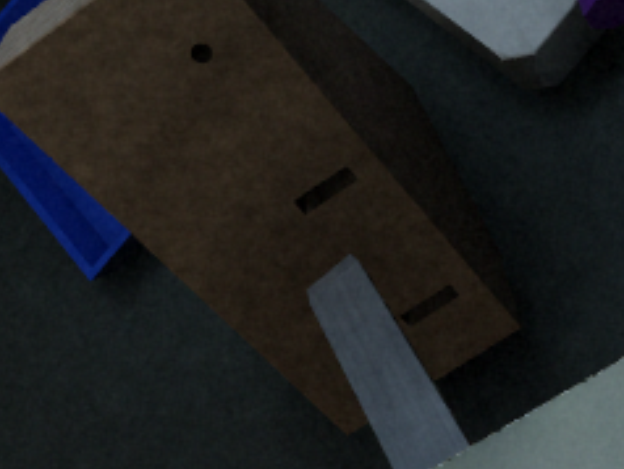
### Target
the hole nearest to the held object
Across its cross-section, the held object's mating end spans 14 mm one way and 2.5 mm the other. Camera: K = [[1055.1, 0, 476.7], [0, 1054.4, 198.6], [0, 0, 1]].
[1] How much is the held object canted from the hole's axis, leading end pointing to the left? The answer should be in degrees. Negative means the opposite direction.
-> 15
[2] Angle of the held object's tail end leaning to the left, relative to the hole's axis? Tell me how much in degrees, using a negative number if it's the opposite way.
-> -15
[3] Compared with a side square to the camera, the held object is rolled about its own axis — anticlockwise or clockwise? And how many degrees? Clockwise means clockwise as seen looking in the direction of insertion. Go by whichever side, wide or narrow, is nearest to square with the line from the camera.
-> Anticlockwise, 14 degrees
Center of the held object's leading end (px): [329, 272]
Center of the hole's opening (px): [325, 190]
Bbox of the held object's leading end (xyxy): [306, 252, 353, 292]
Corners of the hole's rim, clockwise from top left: [292, 201], [346, 165], [358, 179], [305, 214]
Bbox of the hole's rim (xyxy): [292, 165, 358, 214]
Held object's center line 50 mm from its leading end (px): [408, 414]
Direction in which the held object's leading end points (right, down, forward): [-0.40, -0.46, 0.79]
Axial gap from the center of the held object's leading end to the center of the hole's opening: 32.3 mm
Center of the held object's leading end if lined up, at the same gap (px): [330, 263]
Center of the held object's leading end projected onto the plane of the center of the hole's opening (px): [325, 198]
